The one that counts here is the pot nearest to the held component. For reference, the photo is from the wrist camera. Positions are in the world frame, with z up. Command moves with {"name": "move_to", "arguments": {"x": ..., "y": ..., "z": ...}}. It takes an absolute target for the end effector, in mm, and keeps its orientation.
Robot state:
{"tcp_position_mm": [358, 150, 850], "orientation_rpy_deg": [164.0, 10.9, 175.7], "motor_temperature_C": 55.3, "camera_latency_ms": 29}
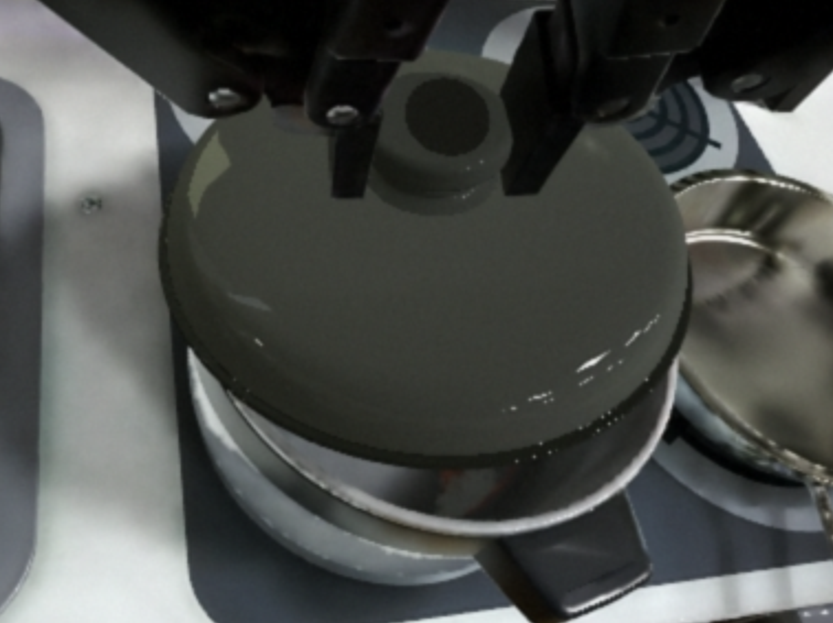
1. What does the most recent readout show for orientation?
[164.0, 10.9, 175.7]

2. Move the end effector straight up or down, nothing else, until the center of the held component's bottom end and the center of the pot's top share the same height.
{"name": "move_to", "arguments": {"x": 358, "y": 150, "z": 836}}

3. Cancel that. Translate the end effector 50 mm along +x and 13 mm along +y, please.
{"name": "move_to", "arguments": {"x": 408, "y": 163, "z": 850}}
